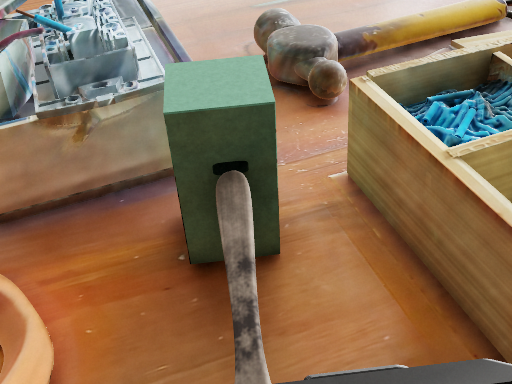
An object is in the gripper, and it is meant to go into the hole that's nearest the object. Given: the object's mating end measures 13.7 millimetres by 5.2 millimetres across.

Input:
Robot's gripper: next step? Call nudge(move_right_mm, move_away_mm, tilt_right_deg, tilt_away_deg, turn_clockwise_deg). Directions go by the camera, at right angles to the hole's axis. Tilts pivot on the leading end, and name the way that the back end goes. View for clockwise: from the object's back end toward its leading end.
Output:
nudge(0.2, 0.0, 1, -8, 10)
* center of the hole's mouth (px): [230, 168]
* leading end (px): [231, 173]
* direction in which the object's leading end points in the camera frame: [-0.10, -0.73, 0.68]
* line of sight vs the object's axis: 45.3°
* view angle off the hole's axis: 36.2°
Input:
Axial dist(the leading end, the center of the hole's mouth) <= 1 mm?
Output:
no
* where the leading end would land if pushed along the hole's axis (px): [230, 168]
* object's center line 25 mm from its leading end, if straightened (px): [236, 213]
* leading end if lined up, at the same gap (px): [231, 173]
